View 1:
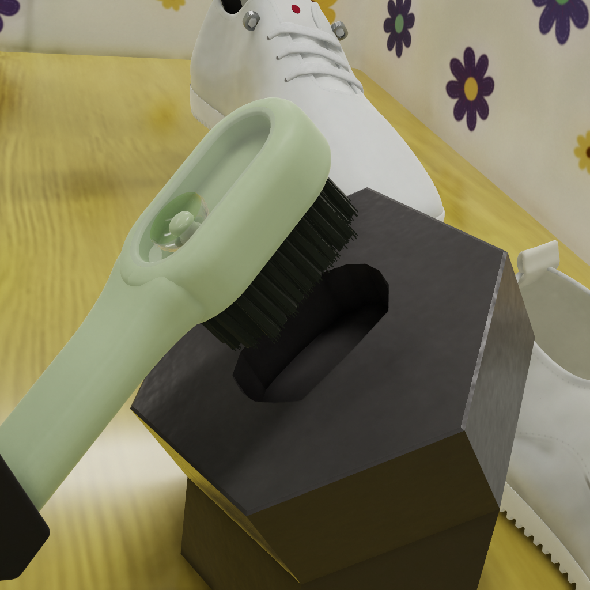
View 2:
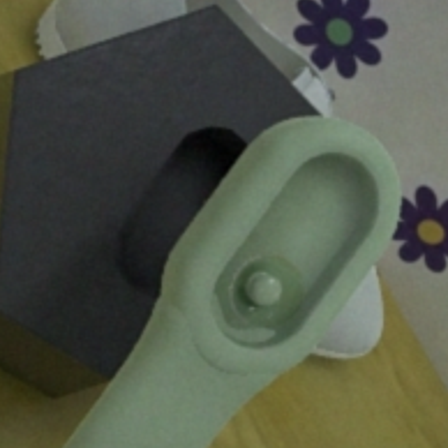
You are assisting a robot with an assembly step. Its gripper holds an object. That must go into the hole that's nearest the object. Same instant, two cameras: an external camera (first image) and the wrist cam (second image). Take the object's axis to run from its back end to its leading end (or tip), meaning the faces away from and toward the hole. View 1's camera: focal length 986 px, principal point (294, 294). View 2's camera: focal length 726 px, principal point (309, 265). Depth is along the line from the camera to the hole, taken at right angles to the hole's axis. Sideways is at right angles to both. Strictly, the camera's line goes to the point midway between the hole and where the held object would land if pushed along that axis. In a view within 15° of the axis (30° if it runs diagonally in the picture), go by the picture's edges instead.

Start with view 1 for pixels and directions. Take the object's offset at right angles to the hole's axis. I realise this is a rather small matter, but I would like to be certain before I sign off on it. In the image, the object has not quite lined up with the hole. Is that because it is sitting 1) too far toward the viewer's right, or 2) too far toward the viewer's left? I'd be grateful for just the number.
1
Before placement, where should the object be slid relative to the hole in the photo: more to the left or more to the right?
It should be slid more to the left.
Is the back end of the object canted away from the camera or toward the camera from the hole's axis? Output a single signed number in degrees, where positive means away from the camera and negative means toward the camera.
5.1
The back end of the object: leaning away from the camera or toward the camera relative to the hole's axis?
Away
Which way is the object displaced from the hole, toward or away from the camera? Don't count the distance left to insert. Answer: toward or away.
toward
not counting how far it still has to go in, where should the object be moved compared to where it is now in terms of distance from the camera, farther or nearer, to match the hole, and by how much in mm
farther, 4 mm
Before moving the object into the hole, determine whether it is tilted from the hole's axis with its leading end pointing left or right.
Right
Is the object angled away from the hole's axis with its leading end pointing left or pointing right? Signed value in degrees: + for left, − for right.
-12.9
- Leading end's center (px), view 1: (291, 274)
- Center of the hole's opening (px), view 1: (313, 331)
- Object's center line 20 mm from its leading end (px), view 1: (249, 232)
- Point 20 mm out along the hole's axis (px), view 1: (289, 289)
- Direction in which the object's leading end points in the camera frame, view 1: [0.58, 0.56, 0.59]
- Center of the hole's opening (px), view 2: (191, 213)
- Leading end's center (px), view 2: (248, 226)
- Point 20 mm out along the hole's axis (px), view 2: (222, 218)
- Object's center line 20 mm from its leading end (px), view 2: (269, 238)
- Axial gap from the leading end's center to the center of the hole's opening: 28 mm
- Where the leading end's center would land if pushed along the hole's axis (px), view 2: (203, 218)
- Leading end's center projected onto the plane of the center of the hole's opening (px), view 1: (324, 334)
